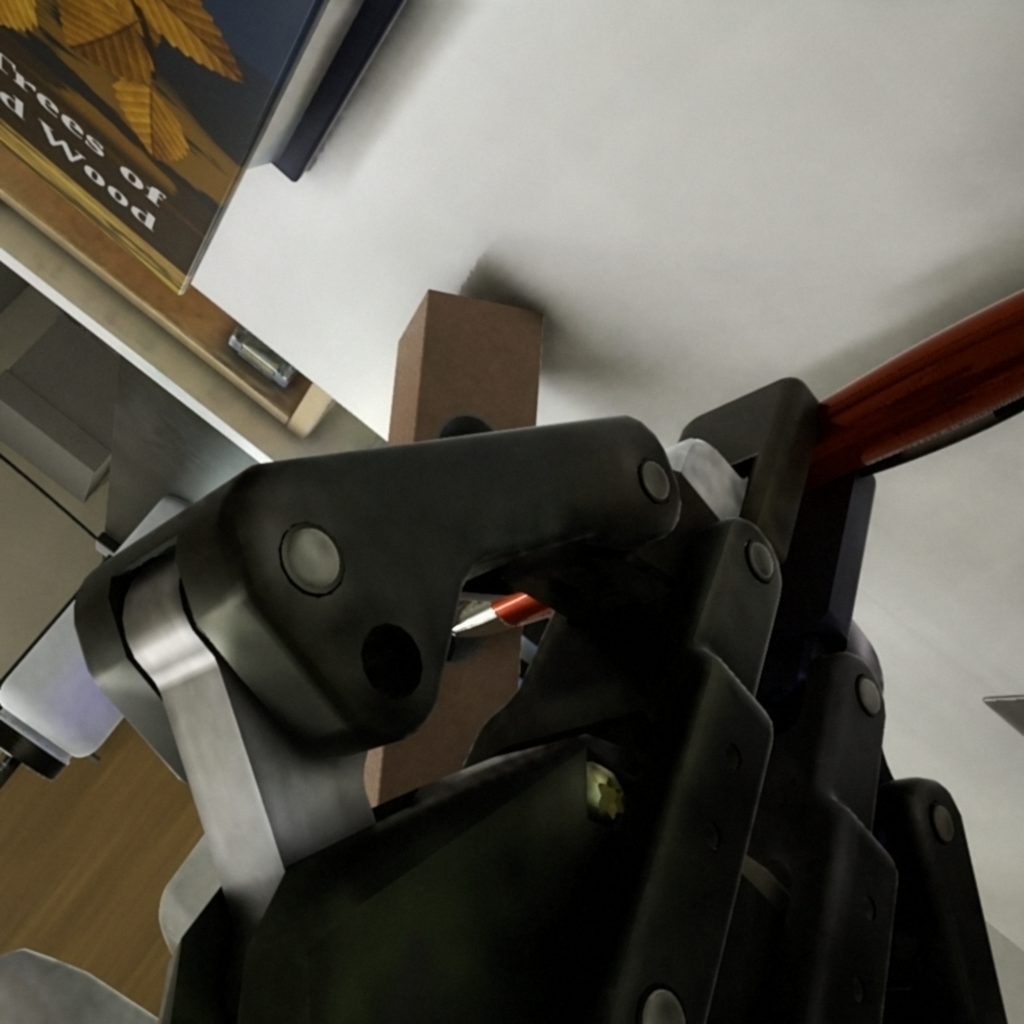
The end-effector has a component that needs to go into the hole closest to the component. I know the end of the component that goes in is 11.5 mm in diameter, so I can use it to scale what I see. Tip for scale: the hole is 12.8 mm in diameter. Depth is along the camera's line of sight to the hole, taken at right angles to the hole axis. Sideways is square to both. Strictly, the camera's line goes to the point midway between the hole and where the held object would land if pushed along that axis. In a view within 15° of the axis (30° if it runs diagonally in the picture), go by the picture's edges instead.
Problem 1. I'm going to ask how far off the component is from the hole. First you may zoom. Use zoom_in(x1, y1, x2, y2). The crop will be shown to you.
zoom_in(350, 560, 540, 750)
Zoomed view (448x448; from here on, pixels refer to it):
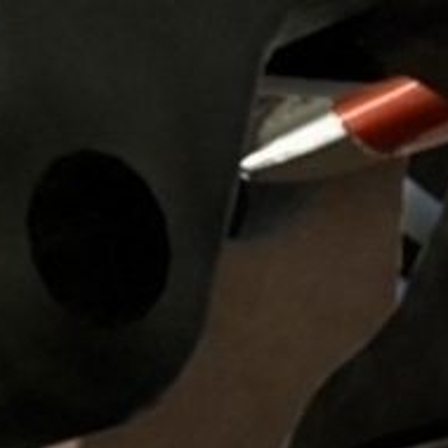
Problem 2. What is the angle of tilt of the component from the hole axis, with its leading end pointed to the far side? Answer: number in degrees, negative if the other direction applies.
-30
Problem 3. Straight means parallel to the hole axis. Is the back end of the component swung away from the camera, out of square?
Yes
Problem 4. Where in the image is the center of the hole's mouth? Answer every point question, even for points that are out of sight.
[242, 163]
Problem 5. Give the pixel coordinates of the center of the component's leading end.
[247, 159]
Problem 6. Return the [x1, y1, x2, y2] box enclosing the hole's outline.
[168, 88, 314, 240]
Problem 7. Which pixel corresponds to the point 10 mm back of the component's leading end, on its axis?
[328, 118]
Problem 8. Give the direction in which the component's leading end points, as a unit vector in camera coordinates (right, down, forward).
[-0.68, 0.40, 0.61]
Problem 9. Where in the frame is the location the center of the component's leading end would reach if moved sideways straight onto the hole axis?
[253, 157]
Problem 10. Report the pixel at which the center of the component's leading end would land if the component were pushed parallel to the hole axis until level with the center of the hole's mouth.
[235, 165]
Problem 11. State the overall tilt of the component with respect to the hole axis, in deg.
30
